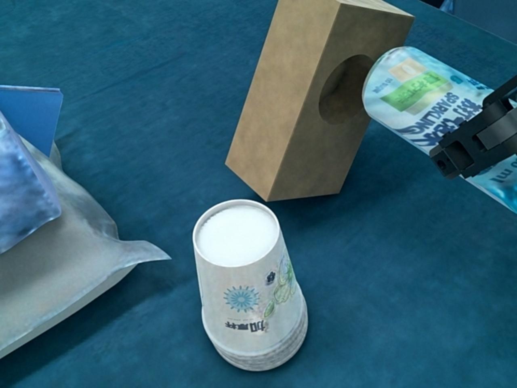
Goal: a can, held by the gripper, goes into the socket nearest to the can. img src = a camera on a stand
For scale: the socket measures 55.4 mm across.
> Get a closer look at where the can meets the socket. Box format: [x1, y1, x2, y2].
[260, 0, 480, 220]
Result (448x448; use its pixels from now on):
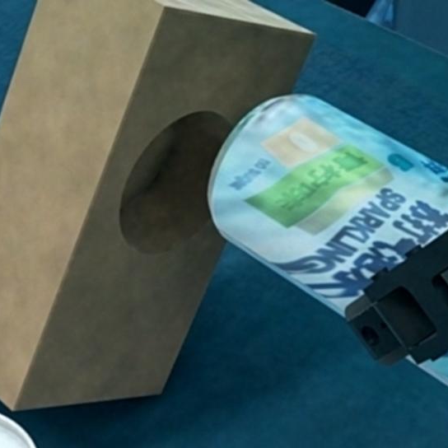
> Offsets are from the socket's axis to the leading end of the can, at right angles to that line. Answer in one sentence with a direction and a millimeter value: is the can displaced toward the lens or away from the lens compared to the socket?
It is displaced 4.0 mm away from the lens.
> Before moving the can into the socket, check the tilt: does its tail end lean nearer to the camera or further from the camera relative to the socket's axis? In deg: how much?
2° further
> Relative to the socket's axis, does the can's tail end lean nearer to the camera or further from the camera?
further
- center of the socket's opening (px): (179,184)
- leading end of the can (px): (257,161)
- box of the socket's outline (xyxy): [119, 111, 237, 254]
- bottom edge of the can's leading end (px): (218,222)
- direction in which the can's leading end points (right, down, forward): [-0.60, -0.54, 0.58]
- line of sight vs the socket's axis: 53°
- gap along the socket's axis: 20.0 mm
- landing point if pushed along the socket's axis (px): (217,137)
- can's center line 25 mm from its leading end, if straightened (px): (311,193)
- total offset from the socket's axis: 21.0 mm
